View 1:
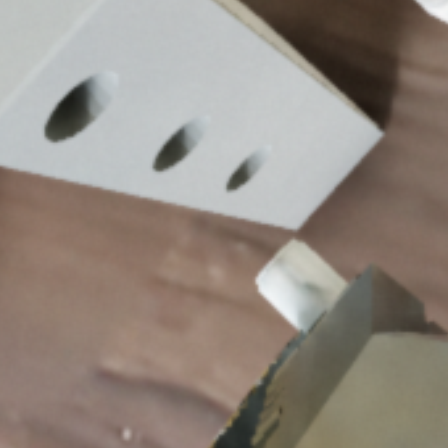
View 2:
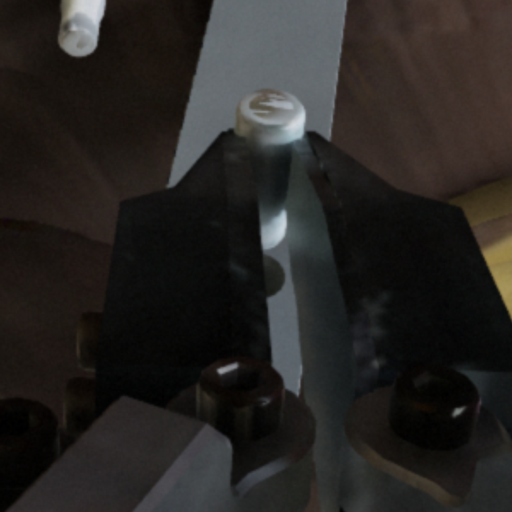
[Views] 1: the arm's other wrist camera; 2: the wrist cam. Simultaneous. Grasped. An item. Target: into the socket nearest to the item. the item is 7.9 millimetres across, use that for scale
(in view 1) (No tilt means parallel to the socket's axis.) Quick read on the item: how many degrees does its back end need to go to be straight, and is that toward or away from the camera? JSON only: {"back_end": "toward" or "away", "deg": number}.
{"back_end": "toward", "deg": 5}
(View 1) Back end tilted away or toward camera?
away
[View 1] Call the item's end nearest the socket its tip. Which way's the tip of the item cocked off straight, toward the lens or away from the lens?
Toward
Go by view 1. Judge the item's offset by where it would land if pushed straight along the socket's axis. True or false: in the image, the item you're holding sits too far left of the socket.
True
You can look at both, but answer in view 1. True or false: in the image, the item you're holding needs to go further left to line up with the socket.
False
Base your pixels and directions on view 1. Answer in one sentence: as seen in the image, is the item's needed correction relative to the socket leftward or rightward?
Its needed correction is rightward.
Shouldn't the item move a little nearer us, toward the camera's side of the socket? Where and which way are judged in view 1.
No
